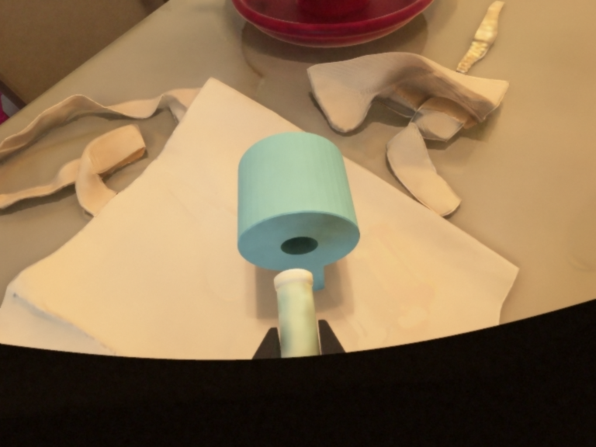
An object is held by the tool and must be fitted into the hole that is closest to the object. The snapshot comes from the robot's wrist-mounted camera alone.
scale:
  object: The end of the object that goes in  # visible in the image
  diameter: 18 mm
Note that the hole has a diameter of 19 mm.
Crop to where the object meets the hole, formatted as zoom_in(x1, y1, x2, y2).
zoom_in(200, 180, 390, 370)
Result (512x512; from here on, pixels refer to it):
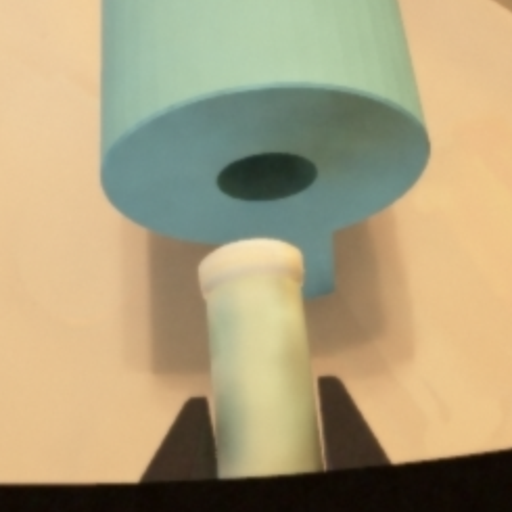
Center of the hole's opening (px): [267, 178]
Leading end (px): [249, 258]
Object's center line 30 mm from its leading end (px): [267, 436]
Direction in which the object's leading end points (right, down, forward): [-0.10, -0.84, 0.54]
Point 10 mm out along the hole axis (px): [272, 226]
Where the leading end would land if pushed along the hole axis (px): [242, 175]
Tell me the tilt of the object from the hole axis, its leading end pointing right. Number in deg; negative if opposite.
0
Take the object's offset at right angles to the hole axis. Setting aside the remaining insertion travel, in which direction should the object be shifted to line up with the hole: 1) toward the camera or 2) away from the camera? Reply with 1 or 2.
2
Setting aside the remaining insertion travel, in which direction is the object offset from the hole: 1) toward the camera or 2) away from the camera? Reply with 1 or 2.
1
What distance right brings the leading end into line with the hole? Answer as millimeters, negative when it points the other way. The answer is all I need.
5
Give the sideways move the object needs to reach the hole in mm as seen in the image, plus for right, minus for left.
+5 mm
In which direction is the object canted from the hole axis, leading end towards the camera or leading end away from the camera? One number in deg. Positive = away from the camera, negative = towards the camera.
1
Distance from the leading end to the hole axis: 5 mm
